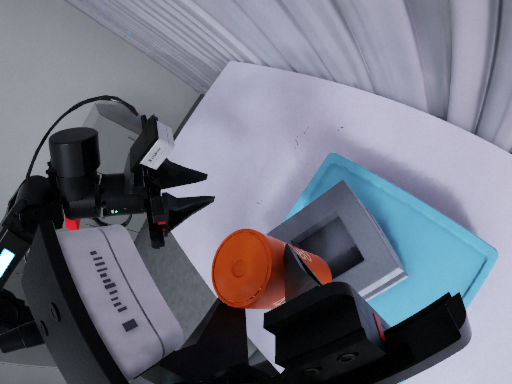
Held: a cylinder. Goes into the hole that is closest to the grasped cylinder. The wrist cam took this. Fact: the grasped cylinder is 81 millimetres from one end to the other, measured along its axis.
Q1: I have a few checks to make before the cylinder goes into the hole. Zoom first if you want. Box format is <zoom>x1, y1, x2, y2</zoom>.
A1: <zoom>140, 124, 400, 384</zoom>
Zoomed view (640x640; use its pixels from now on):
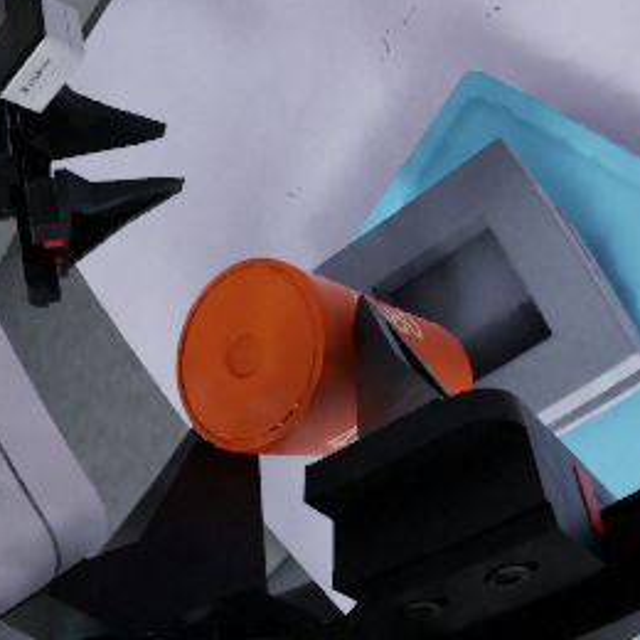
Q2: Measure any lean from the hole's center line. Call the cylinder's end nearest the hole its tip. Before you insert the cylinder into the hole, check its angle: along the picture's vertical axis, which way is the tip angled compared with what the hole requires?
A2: Down
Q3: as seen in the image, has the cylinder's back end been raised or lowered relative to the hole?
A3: it's been raised.
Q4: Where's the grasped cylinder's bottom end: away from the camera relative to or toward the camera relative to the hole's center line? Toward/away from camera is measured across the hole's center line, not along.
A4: away
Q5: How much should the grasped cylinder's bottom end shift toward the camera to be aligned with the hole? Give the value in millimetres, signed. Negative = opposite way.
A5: 7.1
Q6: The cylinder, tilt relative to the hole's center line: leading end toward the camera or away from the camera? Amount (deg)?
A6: toward, 4°
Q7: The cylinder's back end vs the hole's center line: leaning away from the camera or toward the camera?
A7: away
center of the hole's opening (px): (455, 310)
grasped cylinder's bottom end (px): (408, 388)
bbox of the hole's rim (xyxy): [369, 210, 553, 409]
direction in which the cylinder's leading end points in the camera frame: [0.62, 0.37, 0.69]
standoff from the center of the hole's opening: 10.9 mm
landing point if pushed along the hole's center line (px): (421, 389)
